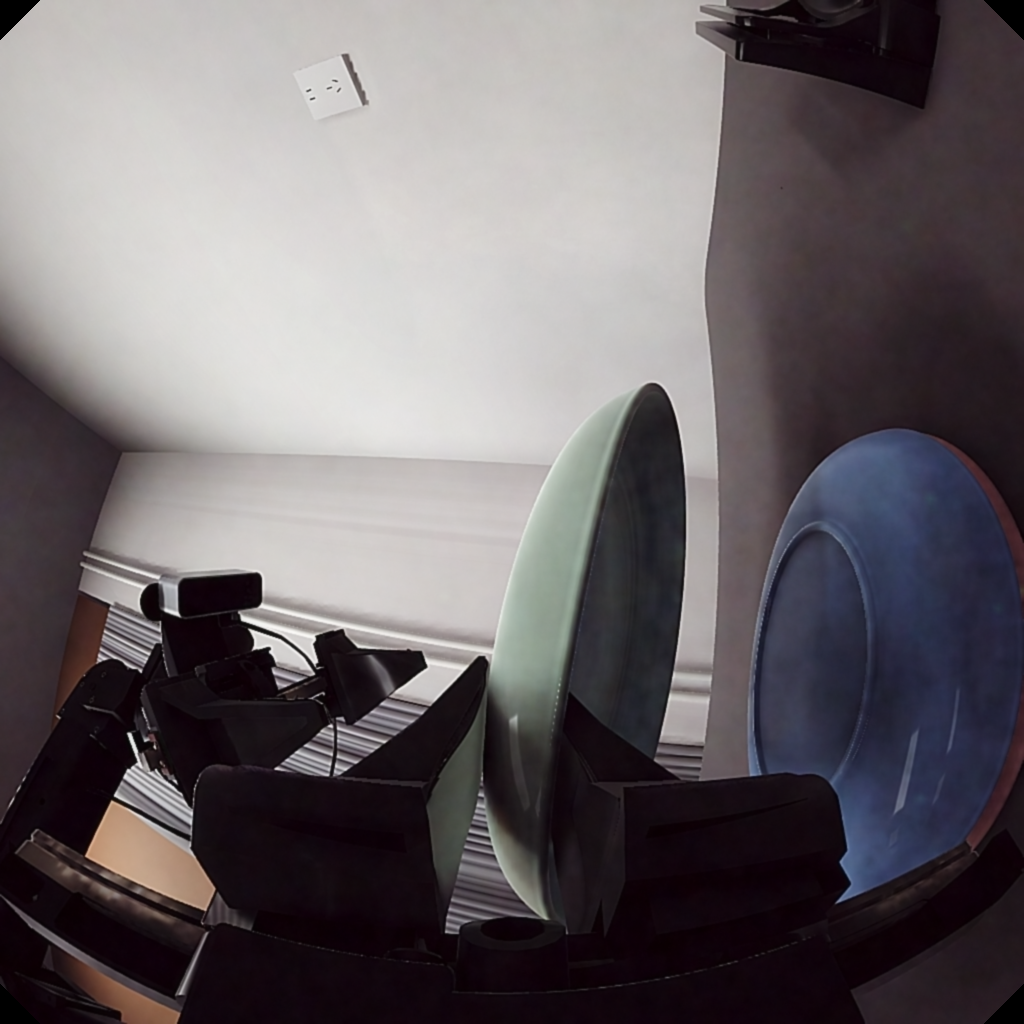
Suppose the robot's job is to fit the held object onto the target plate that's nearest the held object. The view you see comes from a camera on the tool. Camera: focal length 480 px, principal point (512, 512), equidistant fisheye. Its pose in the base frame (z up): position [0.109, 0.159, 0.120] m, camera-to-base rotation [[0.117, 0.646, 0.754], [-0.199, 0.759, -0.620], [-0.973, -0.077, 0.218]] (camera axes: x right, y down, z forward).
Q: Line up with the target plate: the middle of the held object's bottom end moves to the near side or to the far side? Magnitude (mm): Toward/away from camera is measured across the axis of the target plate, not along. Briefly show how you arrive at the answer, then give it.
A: Leading end at (651, 661), target plate at (796, 667)
Gap along the axis ≈ 63.4 mm
Pushed straight on, it lands at (808, 669)
Its miss has a component of 11.7 px to the near side
Scale that way ≈ 0.95 px/mm
Offset = 11.7 / 0.95 = 12.3 mm
Final answer: 12.3 mm to the far side
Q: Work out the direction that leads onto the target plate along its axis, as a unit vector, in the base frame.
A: [0.00, 0.00, -1.00]
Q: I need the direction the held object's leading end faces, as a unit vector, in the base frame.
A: [-0.20, 0.14, -0.97]
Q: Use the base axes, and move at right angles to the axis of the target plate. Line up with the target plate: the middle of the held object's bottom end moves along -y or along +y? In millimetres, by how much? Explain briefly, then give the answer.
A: Move toward the bottom of the picture ≈ -0.6 mm, along [0.39, 0.92, 0.00]
Move to the far side ≈ 12.3 mm, along [0.92, -0.39, 0.00]
y: -0.6 × 0.92 + 12.3 × -0.39 = -5.3 mm
Final answer: 5.3 mm -y
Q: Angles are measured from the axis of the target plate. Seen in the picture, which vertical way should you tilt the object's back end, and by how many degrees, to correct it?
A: Down, 3°
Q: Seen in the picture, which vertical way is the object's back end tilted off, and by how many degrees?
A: Up, 3°
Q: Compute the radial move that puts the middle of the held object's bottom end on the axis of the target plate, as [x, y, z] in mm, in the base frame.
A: [11.0, -5.4, 0.0]
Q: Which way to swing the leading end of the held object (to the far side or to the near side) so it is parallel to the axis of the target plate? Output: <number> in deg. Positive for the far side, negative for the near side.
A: 14
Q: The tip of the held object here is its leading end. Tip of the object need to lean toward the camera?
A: No
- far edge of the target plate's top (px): (754, 666)
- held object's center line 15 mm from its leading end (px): (612, 656)
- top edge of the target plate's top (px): (800, 527)
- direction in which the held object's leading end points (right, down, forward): [0.89, 0.06, -0.45]
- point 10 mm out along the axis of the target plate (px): (775, 667)
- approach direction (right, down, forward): [0.97, 0.08, -0.22]
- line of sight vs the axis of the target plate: 67 degrees
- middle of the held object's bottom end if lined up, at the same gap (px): (648, 659)
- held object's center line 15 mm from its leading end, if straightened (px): (611, 658)
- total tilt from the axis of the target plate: 14 degrees
